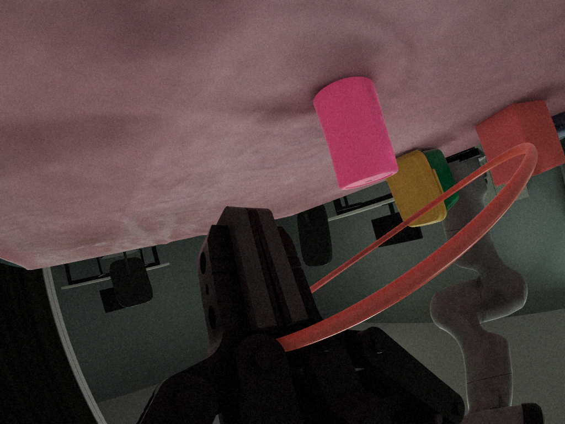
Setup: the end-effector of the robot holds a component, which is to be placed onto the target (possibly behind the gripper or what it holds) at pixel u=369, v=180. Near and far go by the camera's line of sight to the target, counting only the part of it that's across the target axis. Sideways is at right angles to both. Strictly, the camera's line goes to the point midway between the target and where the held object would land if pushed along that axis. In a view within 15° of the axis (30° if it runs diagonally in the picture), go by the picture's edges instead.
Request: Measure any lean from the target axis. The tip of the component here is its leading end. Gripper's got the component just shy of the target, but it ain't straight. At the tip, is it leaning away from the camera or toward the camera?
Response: Away
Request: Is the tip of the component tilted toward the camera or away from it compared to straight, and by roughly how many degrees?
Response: Away from the camera, 2°
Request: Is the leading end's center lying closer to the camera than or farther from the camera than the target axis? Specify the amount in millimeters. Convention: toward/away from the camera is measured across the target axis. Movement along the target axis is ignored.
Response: Unclear from this view: probably between 7.0 mm closer and 10.0 mm farther. A closer look or another angle would help.
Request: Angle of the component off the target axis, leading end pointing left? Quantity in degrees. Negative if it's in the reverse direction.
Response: 19
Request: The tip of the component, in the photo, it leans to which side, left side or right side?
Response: left
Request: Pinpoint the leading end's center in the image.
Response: [387, 243]
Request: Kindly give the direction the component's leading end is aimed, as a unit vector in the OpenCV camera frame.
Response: [-0.53, -0.82, 0.22]
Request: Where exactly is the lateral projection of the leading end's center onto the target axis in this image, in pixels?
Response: [387, 243]
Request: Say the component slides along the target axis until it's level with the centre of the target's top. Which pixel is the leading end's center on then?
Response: [369, 180]
